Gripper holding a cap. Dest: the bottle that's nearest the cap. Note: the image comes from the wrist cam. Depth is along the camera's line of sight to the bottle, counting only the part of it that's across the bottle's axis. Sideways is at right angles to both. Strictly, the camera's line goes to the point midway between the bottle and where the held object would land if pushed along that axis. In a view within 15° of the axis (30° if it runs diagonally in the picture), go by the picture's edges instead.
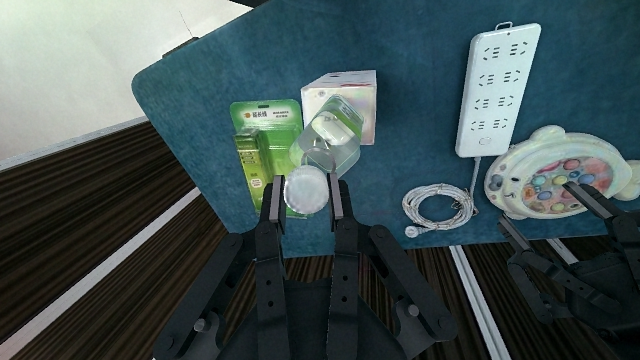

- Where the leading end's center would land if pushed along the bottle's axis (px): (315, 164)

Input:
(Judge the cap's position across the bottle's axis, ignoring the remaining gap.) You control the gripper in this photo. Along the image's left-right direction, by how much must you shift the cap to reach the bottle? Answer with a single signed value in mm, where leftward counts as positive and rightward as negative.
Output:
-2.0 mm

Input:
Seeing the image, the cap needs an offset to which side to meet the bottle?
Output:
The right
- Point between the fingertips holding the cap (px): (306, 187)
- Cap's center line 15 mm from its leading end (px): (306, 194)
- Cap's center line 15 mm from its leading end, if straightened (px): (301, 195)
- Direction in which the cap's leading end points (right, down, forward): [-0.05, -0.44, 0.90]

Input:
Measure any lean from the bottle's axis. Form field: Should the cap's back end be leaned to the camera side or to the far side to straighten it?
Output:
The back end should be leaned 11.2° to the far side.
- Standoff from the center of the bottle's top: 32.1 mm
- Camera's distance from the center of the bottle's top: 19.2 cm
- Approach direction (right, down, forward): [0.20, -0.52, 0.83]
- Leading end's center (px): (306, 184)
